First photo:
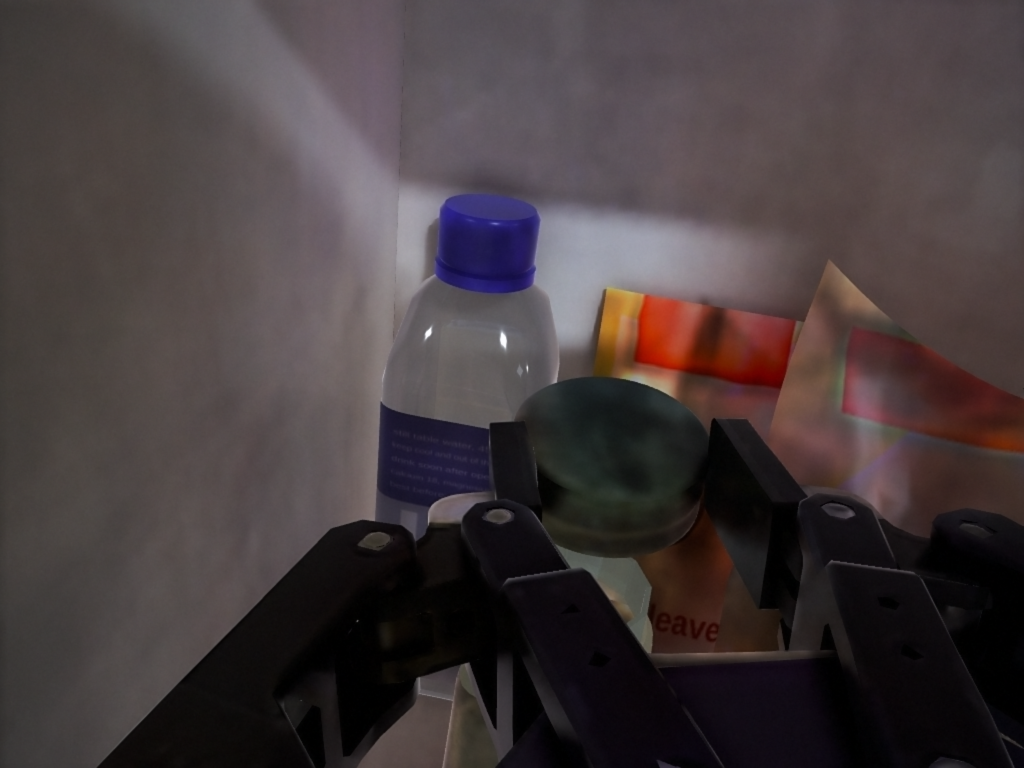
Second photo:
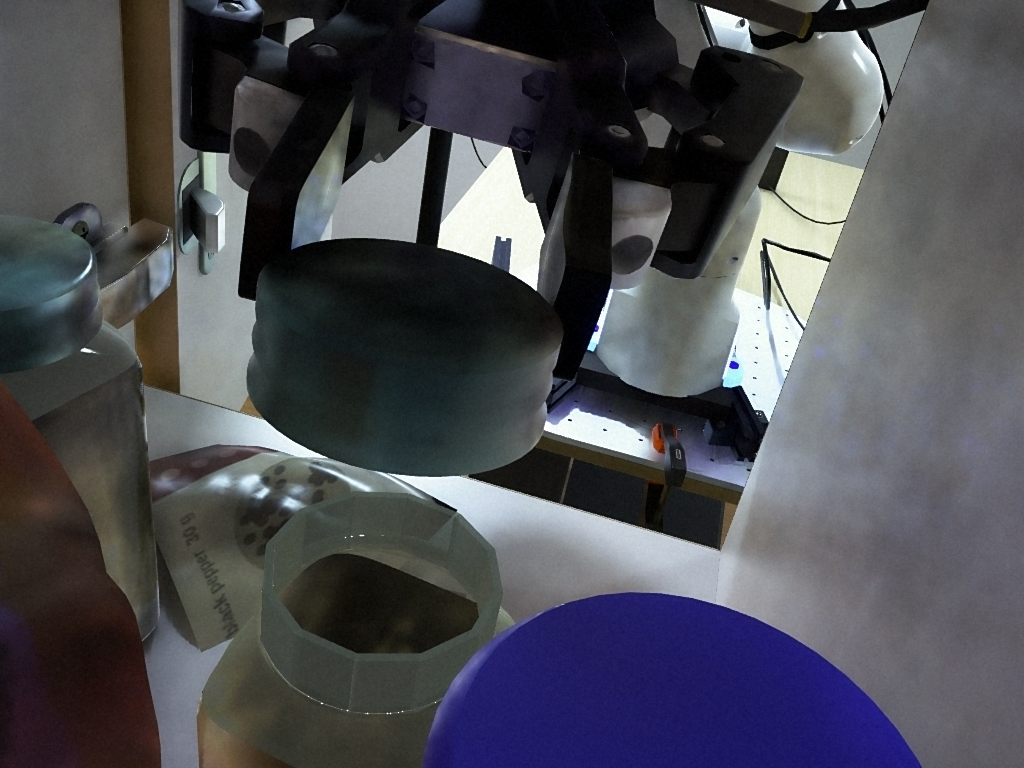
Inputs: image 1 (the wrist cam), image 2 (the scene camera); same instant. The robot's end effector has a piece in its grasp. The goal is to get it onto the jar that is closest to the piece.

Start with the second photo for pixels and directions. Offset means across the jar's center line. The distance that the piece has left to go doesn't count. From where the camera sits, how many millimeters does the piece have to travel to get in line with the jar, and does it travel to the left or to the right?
1.1 mm, to the right
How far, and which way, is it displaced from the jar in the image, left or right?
1.1 mm left
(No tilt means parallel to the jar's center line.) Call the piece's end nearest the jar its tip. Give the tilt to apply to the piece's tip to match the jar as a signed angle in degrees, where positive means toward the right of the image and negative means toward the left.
+2°
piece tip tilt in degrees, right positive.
-2
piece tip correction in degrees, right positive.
2
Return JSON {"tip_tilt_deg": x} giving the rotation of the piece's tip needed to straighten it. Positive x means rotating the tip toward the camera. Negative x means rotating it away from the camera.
{"tip_tilt_deg": -6}
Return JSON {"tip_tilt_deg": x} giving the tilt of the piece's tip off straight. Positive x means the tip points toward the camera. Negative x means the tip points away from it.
{"tip_tilt_deg": 6}
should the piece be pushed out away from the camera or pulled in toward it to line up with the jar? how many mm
pulled in toward the camera, 4.0 mm
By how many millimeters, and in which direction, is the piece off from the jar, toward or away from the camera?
4.0 mm away from the camera
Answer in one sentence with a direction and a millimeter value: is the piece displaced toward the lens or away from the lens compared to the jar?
It is displaced 4.0 mm away from the lens.
